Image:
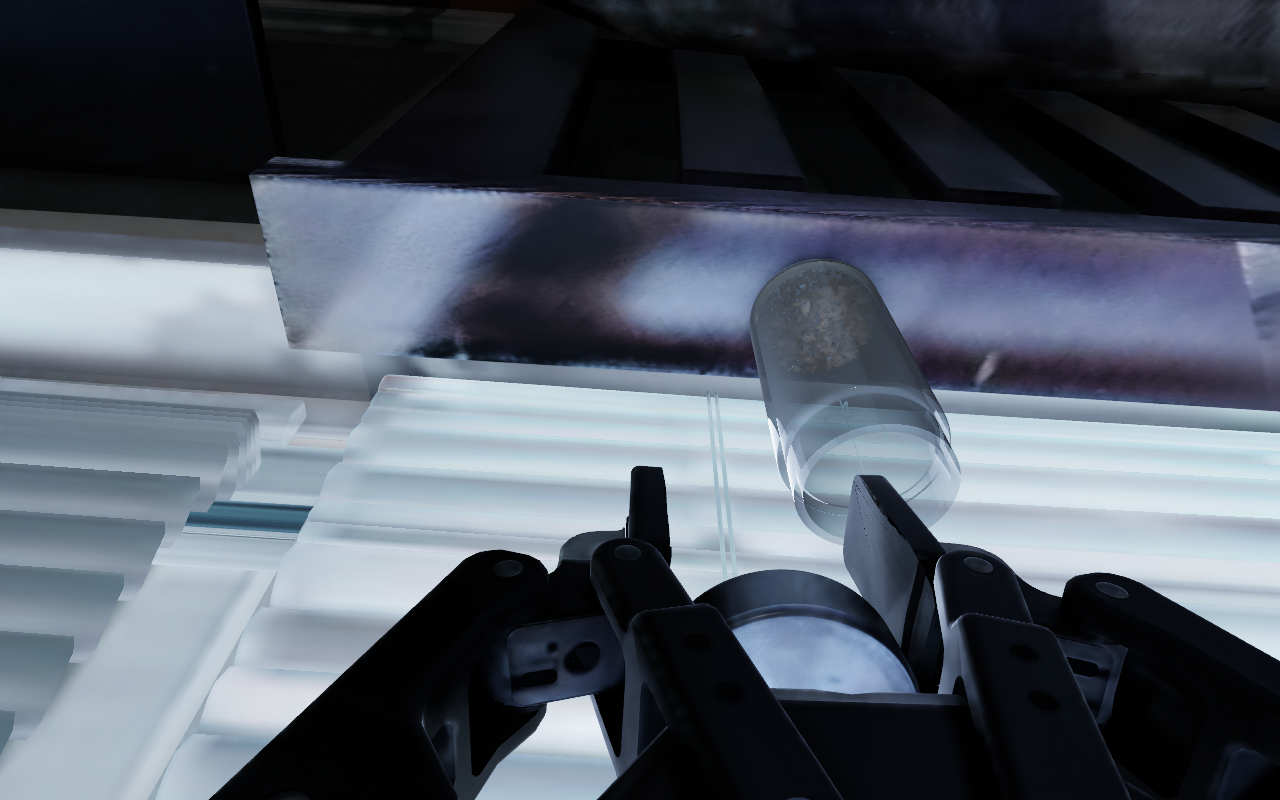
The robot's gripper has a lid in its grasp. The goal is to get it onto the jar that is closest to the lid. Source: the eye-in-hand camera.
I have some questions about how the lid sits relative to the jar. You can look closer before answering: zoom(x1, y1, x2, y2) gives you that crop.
zoom(490, 180, 1110, 800)
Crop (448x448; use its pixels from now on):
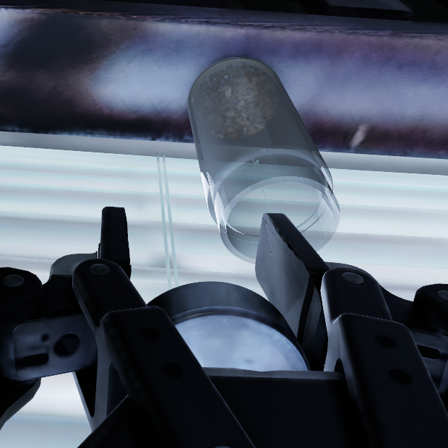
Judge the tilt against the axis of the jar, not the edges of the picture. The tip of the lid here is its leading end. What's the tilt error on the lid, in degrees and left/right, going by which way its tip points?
6.9° left
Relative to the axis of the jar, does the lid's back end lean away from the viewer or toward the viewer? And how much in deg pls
Toward, 18.5 degrees
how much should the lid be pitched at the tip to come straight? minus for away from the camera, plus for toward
+18.5°
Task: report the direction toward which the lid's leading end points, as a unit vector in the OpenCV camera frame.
[0.00, -0.25, 0.97]
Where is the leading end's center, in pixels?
[206, 361]
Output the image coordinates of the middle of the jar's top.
[279, 223]
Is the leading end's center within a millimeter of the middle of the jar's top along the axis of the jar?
No
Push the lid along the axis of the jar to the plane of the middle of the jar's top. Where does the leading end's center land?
[186, 227]
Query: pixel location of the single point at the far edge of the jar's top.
[287, 264]
